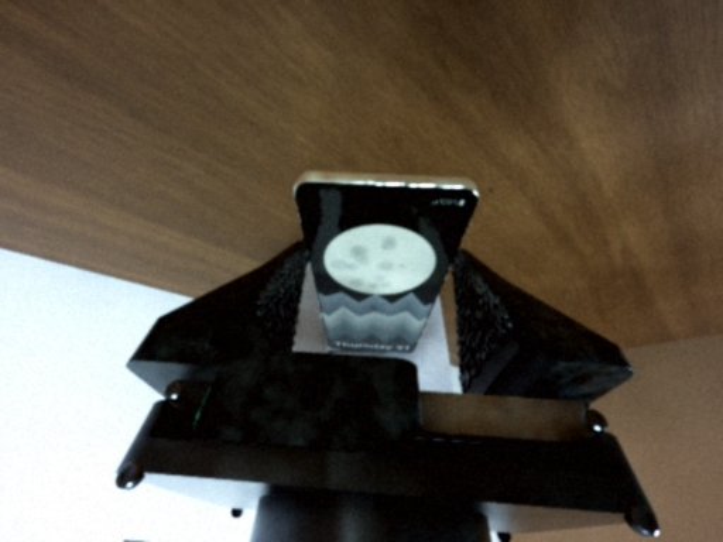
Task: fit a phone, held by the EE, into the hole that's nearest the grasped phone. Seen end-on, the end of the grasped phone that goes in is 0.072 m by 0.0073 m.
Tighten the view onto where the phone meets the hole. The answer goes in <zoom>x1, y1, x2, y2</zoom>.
<zoom>250, 130, 490, 370</zoom>
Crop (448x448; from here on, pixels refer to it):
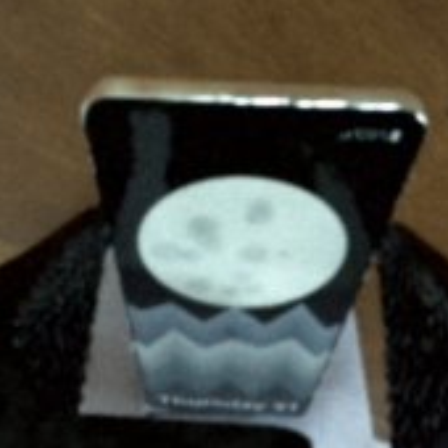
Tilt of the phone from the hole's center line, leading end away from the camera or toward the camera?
Toward
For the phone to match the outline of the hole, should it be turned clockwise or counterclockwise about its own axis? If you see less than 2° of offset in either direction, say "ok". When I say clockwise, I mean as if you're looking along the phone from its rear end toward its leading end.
Counterclockwise
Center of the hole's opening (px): [221, 405]
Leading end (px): [225, 406]
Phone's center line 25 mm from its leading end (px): [227, 383]
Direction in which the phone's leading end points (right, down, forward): [-0.01, 0.60, 0.80]
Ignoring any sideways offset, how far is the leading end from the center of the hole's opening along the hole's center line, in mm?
Can't tell exactly from this far: about 0 to 8 mm. A closer look would help.
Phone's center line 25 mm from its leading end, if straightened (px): [227, 389]
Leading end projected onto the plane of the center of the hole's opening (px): [225, 406]
